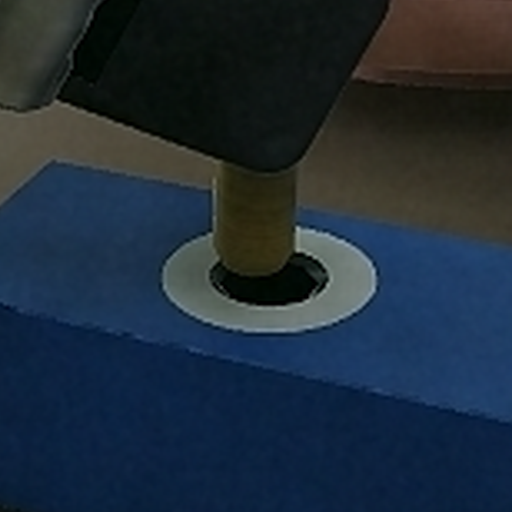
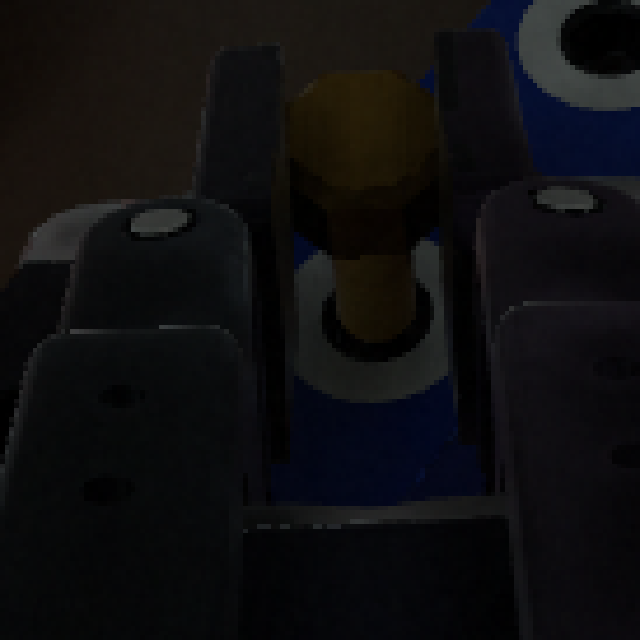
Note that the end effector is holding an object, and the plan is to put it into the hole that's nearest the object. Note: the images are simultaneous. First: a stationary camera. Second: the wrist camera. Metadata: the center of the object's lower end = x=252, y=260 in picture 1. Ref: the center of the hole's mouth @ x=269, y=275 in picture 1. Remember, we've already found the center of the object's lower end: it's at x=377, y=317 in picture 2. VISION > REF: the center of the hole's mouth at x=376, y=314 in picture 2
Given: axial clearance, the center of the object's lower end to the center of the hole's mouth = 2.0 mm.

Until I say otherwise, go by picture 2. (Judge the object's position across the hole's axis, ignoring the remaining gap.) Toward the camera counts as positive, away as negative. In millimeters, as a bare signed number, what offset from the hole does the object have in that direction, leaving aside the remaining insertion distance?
2
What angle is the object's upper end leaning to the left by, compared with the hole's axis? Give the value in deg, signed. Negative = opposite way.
-4.6
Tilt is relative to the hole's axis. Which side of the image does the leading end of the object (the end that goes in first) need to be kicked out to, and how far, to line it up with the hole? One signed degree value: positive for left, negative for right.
-4.6°
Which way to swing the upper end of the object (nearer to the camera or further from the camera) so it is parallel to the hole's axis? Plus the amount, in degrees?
nearer, 0.3 degrees
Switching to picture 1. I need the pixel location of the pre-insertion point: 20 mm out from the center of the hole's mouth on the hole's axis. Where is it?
x=268, y=85
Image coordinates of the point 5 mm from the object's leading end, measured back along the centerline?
x=254, y=215
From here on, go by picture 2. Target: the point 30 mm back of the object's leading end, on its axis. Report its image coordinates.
x=362, y=133
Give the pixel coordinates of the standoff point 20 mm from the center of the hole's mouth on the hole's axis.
x=350, y=202
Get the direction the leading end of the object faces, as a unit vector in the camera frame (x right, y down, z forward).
[0.02, 0.60, 0.80]
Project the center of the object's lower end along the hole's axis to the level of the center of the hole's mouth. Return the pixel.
x=379, y=328
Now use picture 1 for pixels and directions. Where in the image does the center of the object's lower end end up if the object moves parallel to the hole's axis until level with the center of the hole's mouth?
x=252, y=279
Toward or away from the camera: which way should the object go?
Away from the camera
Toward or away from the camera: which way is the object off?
Toward the camera
